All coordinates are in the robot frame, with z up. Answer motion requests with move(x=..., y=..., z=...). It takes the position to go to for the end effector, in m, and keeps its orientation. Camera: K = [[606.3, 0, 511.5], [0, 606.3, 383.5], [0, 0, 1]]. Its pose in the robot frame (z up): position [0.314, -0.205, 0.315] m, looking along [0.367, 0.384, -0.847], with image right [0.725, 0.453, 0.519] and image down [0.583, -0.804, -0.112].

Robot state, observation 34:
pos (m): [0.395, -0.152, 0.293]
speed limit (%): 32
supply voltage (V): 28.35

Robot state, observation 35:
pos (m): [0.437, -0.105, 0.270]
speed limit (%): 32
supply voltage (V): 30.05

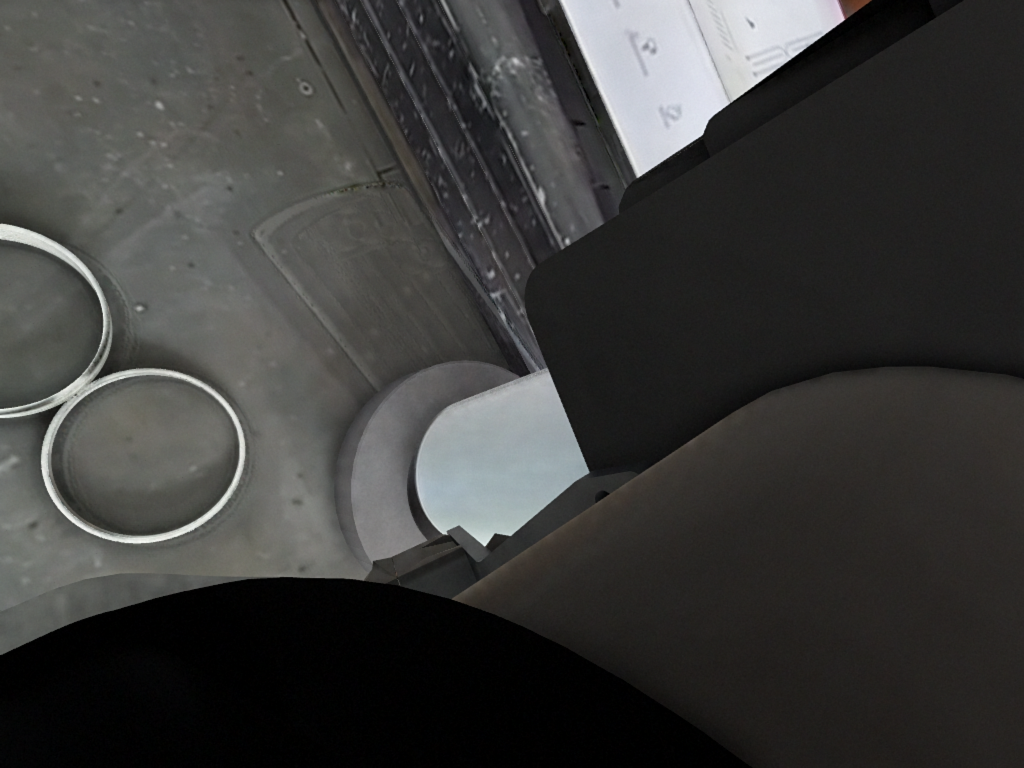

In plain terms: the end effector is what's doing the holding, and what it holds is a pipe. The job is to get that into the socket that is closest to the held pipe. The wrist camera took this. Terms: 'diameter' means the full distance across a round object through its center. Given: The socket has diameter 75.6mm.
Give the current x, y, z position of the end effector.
[0.437, -0.105, 0.270]

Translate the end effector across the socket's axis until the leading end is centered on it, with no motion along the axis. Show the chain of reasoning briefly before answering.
Now at [0.437, -0.105, 0.270]
Move by [0.004, -0.005, 0.000]
x: 0.437 + 0.004 = 0.441
y: -0.105 - 0.005 = -0.110
z: 0.270 + 0.000 = 0.270
Answer: move(x=0.441, y=-0.110, z=0.270)

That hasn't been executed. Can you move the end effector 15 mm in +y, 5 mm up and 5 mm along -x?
move(x=0.432, y=-0.090, z=0.275)
